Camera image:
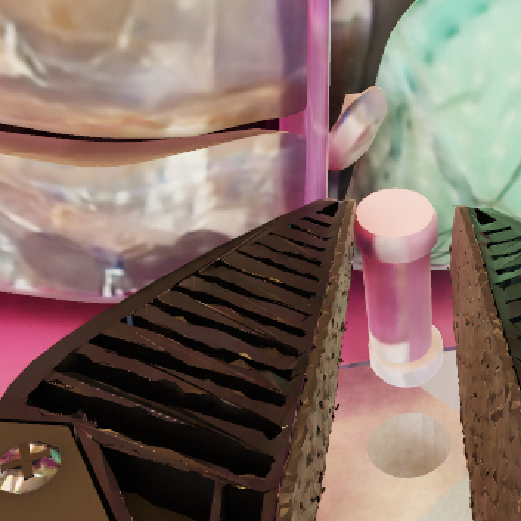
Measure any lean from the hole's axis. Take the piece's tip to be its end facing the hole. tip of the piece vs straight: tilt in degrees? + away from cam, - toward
+8°
